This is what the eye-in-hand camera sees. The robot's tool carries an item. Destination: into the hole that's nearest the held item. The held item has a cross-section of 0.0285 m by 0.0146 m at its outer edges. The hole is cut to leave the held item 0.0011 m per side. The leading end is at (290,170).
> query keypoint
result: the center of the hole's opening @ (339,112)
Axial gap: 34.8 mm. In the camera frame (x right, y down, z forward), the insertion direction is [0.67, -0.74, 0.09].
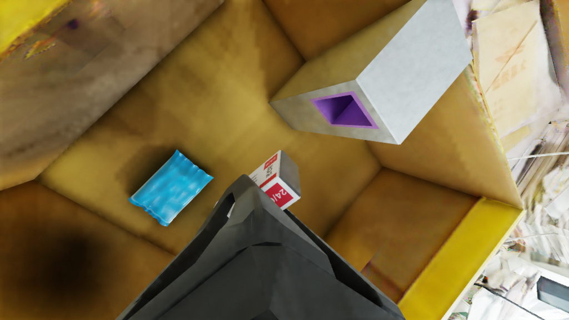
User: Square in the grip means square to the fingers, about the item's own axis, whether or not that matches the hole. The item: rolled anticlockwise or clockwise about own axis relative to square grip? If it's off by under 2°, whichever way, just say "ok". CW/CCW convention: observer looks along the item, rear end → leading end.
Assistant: Anticlockwise
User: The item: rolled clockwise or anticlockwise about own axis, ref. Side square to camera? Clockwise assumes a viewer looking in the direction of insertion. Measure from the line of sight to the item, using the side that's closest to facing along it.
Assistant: Clockwise
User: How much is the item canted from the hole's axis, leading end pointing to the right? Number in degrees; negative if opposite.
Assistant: 10
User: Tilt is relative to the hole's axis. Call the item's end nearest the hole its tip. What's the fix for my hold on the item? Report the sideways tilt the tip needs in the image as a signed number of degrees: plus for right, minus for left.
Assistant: -10°
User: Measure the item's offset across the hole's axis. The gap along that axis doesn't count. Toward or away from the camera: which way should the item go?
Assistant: Toward the camera
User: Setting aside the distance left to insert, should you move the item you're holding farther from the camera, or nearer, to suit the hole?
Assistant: Nearer
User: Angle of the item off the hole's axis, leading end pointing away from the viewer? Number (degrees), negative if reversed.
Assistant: -22
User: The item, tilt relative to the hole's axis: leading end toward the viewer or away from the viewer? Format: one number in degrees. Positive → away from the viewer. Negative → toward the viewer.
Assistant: -22
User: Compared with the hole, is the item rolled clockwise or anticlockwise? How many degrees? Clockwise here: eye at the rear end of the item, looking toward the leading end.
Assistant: 4° anticlockwise
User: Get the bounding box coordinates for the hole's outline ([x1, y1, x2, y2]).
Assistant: [313, 94, 372, 126]
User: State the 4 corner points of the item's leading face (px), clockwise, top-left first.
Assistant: (281,148), (298,166), (302,196), (279,174)
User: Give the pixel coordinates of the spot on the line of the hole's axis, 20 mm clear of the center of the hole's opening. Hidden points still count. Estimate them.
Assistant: (311,143)
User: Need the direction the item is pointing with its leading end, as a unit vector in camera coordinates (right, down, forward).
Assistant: [0.75, -0.60, -0.29]
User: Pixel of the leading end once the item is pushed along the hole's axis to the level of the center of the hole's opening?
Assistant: (337,118)
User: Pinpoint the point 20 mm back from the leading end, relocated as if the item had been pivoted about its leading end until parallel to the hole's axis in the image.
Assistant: (262,201)
